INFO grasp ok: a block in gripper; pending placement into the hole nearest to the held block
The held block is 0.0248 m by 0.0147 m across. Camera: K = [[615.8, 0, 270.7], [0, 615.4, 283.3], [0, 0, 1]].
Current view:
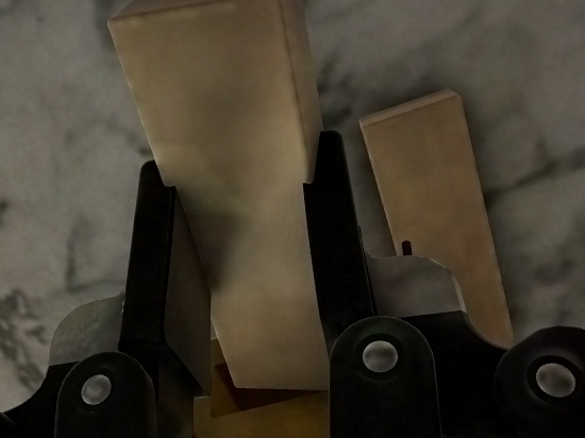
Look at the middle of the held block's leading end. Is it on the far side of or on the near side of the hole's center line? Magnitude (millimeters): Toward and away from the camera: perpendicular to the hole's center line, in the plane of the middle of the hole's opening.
near side, 4 mm
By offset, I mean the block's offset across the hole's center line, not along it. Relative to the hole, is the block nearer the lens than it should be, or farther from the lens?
Nearer
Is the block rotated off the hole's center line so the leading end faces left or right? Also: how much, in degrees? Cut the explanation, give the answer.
left, 8°
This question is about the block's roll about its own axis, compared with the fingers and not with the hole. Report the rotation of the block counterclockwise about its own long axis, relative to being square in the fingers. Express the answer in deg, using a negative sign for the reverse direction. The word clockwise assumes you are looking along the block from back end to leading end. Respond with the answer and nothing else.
-11
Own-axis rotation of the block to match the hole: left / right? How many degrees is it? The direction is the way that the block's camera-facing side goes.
right, 13°
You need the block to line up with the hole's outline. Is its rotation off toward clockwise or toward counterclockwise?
It's off toward clockwise.
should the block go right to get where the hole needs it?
no
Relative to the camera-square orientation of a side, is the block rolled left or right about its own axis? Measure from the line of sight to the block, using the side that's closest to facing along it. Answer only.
left
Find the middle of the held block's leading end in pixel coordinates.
(297, 364)
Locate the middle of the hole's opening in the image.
(266, 377)
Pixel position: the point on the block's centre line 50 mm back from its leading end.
(244, 154)
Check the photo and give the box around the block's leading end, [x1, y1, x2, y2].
[234, 340, 358, 392]
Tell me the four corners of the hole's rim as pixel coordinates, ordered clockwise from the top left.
(213, 365), (319, 337), (325, 390), (209, 418)
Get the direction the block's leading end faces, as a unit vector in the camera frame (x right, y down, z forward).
[0.20, 0.77, 0.60]
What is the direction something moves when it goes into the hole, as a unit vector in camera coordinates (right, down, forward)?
[0.33, 0.73, 0.60]
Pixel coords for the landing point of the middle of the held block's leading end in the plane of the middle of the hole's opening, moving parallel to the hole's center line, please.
(301, 373)
